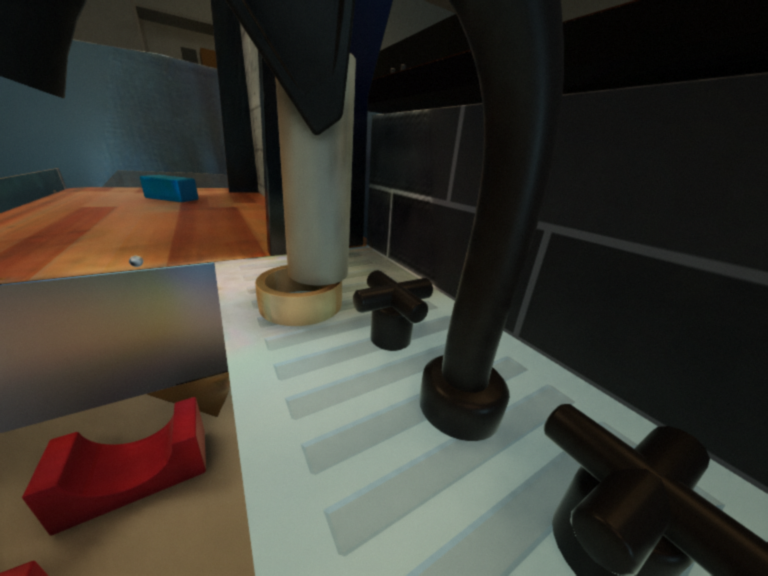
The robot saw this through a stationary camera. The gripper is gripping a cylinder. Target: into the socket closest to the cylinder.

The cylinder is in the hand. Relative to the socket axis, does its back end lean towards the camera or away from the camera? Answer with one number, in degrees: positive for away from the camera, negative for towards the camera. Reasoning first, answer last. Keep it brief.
If it were straight, the cylinder would be seen about 68° from end-on
It's seen about 66° from end-on
Its back end leans 68 - 66 = 2° towards the camera, so its lower end points away from the camera
Answer: -2
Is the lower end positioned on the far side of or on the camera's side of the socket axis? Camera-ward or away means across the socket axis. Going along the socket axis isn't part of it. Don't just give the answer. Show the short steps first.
Lower end at [318, 273], socket at [300, 278]
Gap along the axis ≈ 1.4 mm
Pushed straight in, it lands at [318, 275]
Its miss has a component of 1.7 px away from the camera
Scale that way ≈ 0.79 px/mm
Offset = 1.7 / 0.79 = 2.2 mm
Answer: Far side
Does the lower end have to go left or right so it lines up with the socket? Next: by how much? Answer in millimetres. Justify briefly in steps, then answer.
Lower end at [318, 273], socket at [300, 278]
Gap along the axis ≈ 1.4 mm
Pushed straight in, it lands at [318, 275]
Its miss has a component of 18.8 px right
Scale that way ≈ 2.07 px/mm
Offset = 18.8 / 2.07 = 9.1 mm
Answer: Left, 9.1 mm
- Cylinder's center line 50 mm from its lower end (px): [317, 165]
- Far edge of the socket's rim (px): [300, 266]
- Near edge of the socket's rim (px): [299, 292]
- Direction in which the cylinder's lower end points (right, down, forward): [-0.09, 0.89, 0.44]
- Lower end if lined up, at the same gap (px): [299, 275]
